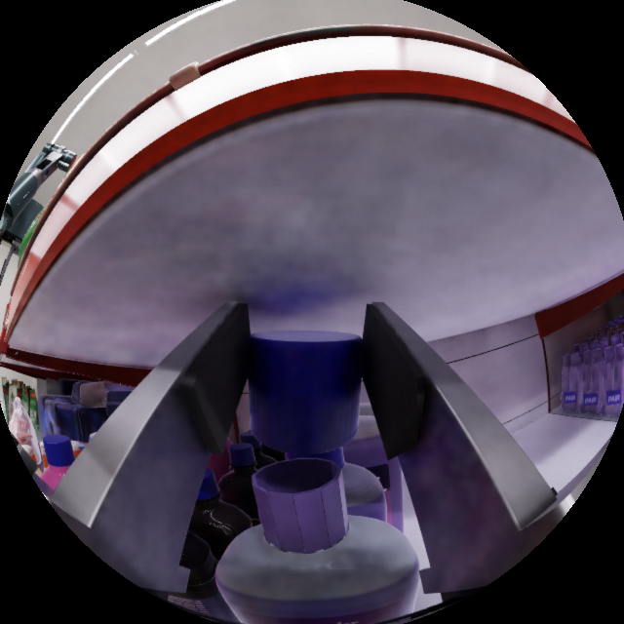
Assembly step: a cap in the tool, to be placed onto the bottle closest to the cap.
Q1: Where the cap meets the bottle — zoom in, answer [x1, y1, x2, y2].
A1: [190, 270, 460, 540]
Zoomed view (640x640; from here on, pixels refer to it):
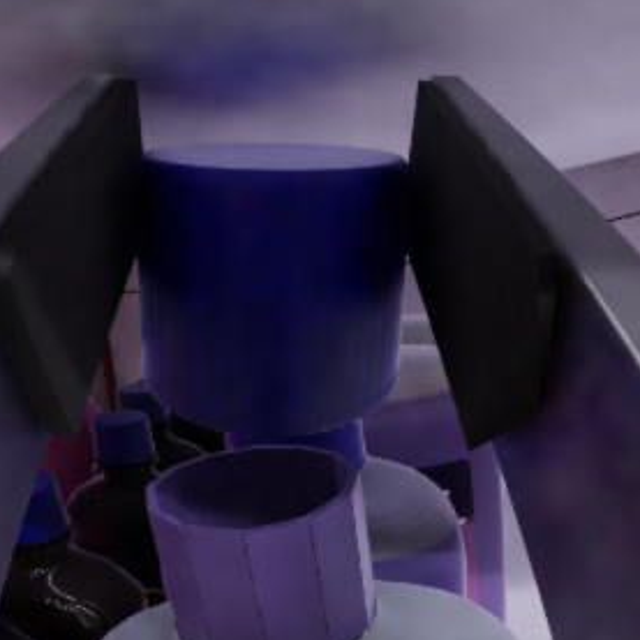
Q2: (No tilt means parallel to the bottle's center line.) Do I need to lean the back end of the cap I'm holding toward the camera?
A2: No.
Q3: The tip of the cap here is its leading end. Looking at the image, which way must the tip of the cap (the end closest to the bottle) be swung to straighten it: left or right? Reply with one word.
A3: right
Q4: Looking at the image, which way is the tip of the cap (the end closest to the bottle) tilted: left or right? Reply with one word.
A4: left
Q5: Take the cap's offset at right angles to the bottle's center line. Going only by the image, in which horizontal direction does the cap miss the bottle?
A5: Rightward
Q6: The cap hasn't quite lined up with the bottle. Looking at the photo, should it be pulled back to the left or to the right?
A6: It should be pulled back to the left.
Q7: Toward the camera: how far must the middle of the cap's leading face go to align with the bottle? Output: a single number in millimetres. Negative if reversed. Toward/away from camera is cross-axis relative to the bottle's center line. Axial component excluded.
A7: 2
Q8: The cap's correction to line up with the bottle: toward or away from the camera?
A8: Toward
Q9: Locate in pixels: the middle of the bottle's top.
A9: (250, 482)
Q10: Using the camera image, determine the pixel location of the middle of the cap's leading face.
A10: (270, 364)
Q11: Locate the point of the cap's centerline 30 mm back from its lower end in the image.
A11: (272, 174)
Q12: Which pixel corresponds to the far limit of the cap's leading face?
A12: (263, 315)
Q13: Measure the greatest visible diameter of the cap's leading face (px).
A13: 258 px
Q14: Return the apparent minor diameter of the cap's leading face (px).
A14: 122 px
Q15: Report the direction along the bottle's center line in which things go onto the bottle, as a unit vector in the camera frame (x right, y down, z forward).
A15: [0.13, 0.95, -0.27]
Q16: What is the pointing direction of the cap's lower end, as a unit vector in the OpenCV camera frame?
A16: [-0.02, 1.00, 0.00]
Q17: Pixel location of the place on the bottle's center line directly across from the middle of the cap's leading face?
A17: (232, 372)
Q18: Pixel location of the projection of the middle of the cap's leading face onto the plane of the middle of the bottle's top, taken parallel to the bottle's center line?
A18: (286, 473)
